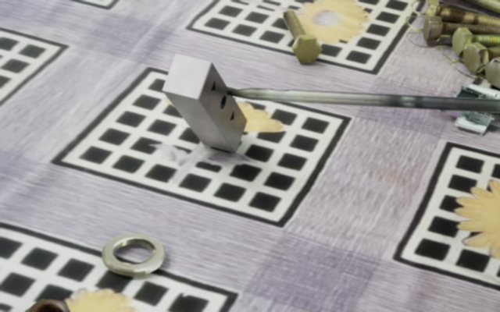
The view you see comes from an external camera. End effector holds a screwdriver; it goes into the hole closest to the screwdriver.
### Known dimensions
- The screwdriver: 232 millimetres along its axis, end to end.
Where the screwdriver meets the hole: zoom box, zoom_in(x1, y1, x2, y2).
zoom_in(190, 50, 290, 150)
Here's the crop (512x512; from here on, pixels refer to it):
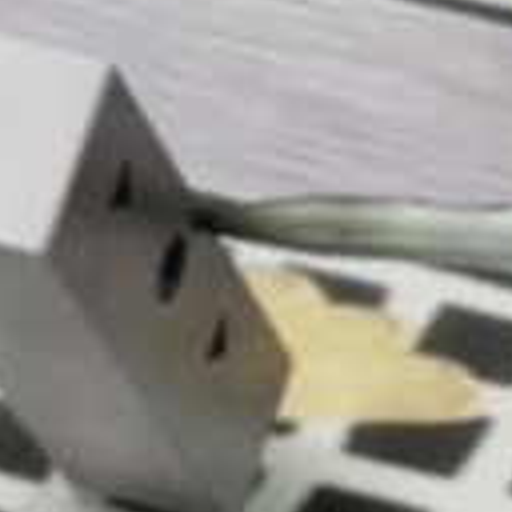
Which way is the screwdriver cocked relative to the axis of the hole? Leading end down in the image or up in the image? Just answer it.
down
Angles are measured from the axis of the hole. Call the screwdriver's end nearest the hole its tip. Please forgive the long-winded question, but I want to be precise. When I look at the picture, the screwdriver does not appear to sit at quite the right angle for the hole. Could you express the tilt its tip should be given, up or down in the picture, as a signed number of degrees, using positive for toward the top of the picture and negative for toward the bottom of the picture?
+9°
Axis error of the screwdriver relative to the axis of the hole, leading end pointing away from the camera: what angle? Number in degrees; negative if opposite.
12
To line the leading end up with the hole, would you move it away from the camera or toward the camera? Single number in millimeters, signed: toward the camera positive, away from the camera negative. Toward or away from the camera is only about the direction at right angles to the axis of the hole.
1.2
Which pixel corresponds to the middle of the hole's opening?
(172, 268)
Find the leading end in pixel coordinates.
(194, 218)
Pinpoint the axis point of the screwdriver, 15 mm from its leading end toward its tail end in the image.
(324, 226)
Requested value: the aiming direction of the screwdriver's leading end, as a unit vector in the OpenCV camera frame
[-0.87, -0.08, 0.49]
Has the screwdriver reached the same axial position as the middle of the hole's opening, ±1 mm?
yes
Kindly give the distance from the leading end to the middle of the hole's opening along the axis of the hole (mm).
0.7
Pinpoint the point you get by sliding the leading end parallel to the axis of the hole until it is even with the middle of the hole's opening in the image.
(188, 217)
